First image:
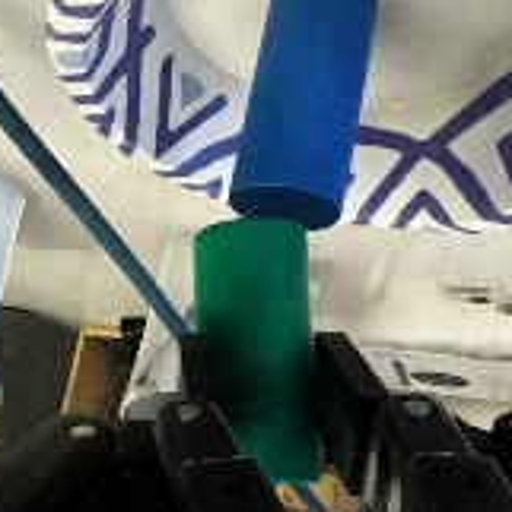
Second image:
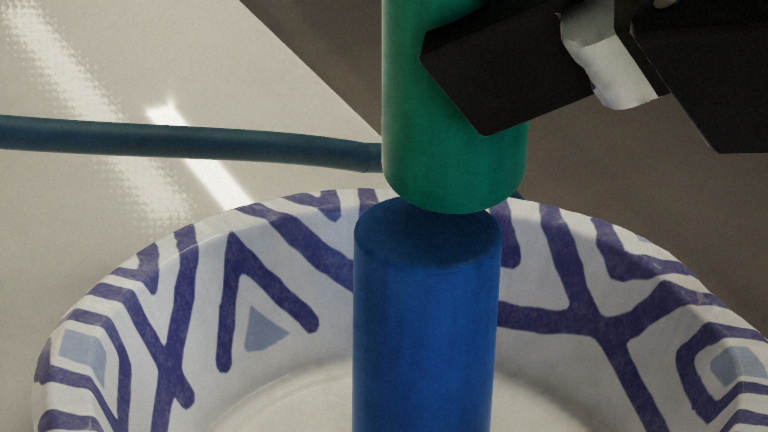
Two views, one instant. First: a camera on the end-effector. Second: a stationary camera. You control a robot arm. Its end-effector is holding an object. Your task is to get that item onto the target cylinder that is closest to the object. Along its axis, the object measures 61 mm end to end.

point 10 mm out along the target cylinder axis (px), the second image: (429, 184)
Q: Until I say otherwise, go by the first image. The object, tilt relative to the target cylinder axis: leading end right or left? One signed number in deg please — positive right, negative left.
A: -13.6
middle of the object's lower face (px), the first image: (248, 236)
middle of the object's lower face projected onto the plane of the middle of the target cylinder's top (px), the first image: (256, 199)
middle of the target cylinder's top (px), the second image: (428, 228)
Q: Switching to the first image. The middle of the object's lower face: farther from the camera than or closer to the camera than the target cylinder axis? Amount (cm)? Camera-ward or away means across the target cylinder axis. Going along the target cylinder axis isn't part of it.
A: 0.5 cm closer
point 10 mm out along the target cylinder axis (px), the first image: (275, 247)
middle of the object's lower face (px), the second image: (453, 166)
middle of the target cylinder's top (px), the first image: (283, 211)
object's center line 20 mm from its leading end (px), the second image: (456, 88)
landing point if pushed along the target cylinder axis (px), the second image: (451, 210)
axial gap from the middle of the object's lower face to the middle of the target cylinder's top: 1.0 cm
